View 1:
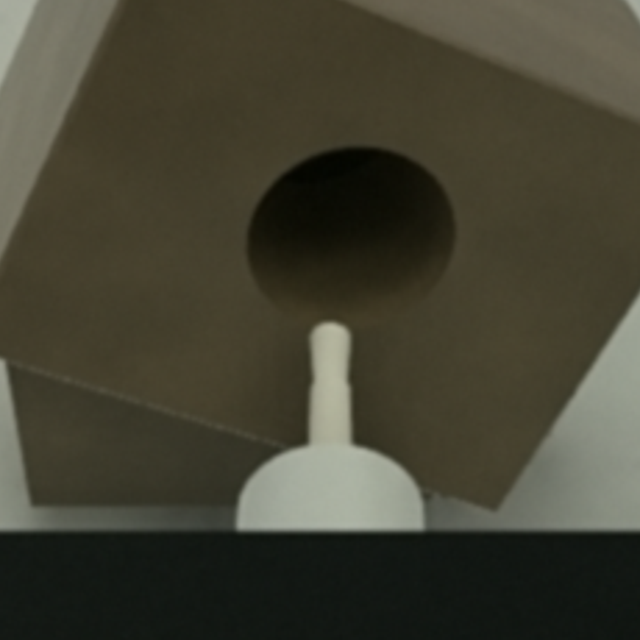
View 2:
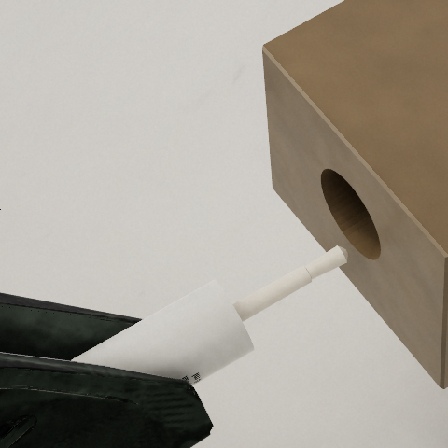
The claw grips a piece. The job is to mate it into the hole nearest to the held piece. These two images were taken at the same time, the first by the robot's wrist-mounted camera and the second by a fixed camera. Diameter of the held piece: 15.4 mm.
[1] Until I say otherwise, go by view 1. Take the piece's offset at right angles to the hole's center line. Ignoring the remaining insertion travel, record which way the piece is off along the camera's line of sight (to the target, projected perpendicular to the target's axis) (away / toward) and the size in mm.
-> Away, 8 mm
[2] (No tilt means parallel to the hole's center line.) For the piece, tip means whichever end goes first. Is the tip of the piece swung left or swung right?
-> It's swung right.
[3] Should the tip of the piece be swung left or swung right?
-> It should be swung left.
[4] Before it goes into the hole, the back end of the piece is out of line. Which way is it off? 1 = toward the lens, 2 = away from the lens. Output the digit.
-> 2
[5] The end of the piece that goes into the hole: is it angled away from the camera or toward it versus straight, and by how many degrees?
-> Toward the camera, 2°
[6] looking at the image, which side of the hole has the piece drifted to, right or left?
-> left
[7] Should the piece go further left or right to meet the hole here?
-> right
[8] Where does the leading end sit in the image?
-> (330, 332)
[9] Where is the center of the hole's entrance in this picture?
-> (352, 241)
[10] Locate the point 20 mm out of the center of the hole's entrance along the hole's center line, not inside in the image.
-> (387, 362)
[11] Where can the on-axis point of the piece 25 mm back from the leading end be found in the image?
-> (330, 515)
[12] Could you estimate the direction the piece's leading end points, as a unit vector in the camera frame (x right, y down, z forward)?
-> [-0.03, -0.62, 0.78]
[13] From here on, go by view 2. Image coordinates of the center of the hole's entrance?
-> (350, 214)
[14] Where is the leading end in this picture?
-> (346, 251)
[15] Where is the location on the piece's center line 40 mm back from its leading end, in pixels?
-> (164, 354)
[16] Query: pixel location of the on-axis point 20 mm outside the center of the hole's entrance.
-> (262, 266)
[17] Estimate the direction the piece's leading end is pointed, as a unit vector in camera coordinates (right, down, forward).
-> [0.87, -0.48, 0.15]
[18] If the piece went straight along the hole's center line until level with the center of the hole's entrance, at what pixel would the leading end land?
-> (355, 245)
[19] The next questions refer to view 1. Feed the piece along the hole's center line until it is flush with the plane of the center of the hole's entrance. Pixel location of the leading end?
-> (327, 319)
